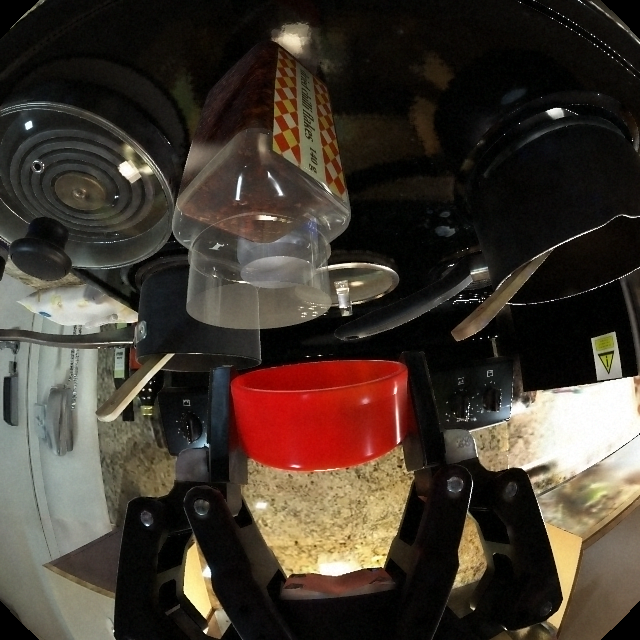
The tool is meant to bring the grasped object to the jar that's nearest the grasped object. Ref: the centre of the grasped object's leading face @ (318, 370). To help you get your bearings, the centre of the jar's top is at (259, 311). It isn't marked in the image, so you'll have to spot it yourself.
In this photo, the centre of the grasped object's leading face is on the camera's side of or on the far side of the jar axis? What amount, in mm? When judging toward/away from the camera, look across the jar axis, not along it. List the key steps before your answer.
Leading end at (318, 370), jar at (259, 311)
Gap along the axis ≈ 22.0 mm
Pushed straight on, it lands at (312, 305)
Its miss has a component of 2.9 px towards the camera
Scale that way ≈ 0.91 px/mm
Offset = 2.9 / 0.91 = 3.2 mm
Answer: 3.2 mm to the camera's side

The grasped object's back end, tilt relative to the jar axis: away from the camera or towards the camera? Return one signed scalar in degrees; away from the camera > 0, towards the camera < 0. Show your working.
If it were straight, the grasped object would be seen about 84° from end-on
It's seen about 99° from end-on
Its back end leans 99 - 84 = 15° away from the camera, so its leading end points towards the camera
Answer: 15

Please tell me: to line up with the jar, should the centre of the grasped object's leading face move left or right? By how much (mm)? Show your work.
Leading end at (318, 370), jar at (259, 311)
Gap along the axis ≈ 22.0 mm
Pushed straight on, it lands at (312, 305)
Its miss has a component of 54.2 px right
Scale that way ≈ 2.93 px/mm
Offset = 54.2 / 2.93 = 18.5 mm
Answer: 18.5 mm left

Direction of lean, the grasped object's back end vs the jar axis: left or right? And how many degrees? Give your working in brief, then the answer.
Leading end at (318, 370)
20 mm back along its center line: (322, 428)
If it were straight, that would be at (323, 432)
The difference has a component of 0.9 px right
At about 3.08 px/mm, that's 0.9 / 3.08 = 0.3 mm
Its back end leans asin(0.3 / 20) = 1° that way, so its leading end points left
Answer: 1 degree right
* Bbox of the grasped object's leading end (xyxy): [230, 358, 407, 390]
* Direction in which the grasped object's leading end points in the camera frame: [-0.07, -1.00, 0.01]
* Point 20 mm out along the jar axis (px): (261, 368)
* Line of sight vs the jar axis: 72 degrees
